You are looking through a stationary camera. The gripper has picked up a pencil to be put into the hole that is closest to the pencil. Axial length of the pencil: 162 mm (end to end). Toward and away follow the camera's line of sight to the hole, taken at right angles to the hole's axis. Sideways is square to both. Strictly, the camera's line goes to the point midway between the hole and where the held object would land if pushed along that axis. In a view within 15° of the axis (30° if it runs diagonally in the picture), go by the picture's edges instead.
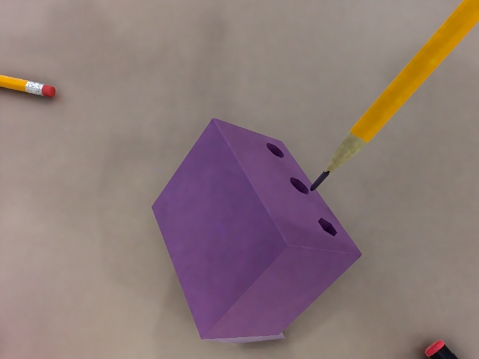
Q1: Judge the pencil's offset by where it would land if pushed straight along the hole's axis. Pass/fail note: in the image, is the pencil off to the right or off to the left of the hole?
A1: Off to the right

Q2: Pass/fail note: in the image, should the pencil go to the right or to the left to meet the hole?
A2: To the left

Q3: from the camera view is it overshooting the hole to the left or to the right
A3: to the right

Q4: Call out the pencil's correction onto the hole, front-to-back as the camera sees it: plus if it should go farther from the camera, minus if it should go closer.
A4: +3.1 mm

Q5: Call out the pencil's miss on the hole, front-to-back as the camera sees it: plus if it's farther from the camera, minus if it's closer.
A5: -3.1 mm

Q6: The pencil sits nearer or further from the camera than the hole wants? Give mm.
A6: Nearer, 3.1 mm.
